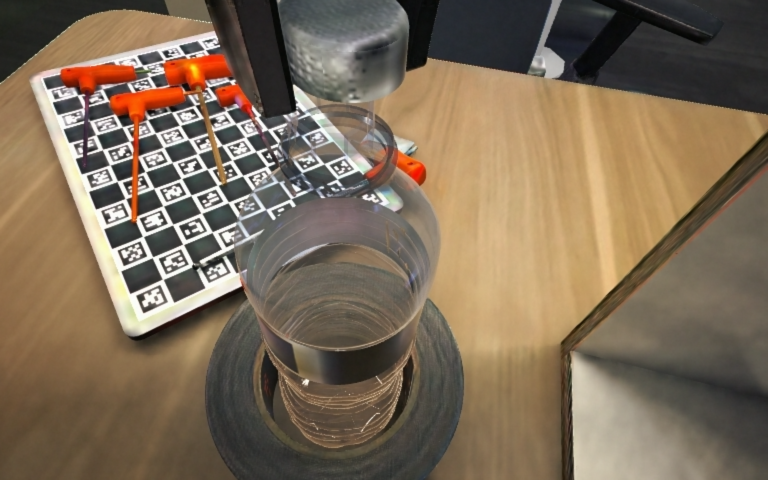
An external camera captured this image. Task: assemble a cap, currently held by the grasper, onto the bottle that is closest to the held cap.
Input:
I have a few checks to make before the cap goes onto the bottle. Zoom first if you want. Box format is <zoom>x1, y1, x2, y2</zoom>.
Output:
<zoom>230, 0, 430, 200</zoom>
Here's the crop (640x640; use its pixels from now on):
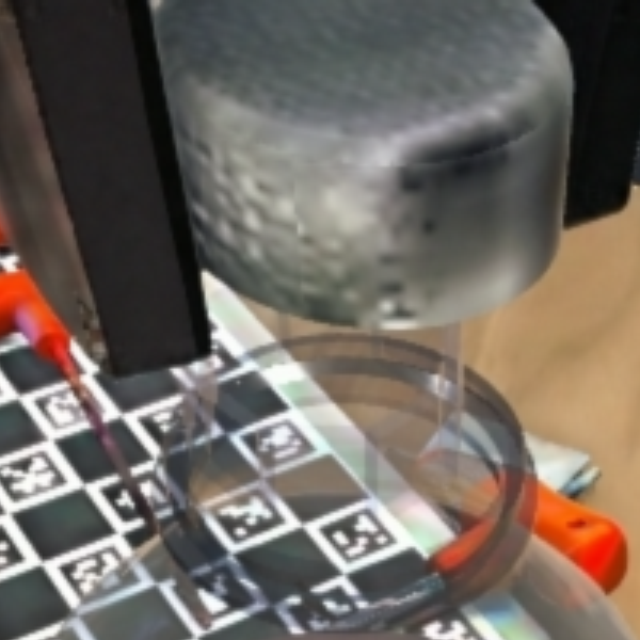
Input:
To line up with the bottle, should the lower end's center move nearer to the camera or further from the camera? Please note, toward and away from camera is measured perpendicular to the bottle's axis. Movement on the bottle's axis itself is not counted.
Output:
Nearer
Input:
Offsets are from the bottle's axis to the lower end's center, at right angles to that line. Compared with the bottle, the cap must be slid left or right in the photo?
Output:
Left
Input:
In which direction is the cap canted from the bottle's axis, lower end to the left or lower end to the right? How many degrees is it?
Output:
1° left
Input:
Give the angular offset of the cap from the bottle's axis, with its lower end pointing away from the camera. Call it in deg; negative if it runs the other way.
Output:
1
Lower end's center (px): (367, 204)
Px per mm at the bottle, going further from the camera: 8.8
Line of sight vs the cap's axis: 57°
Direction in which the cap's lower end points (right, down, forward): [-0.09, 0.57, 0.81]
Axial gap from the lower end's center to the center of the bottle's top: 10.2 mm
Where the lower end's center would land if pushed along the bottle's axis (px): (368, 333)
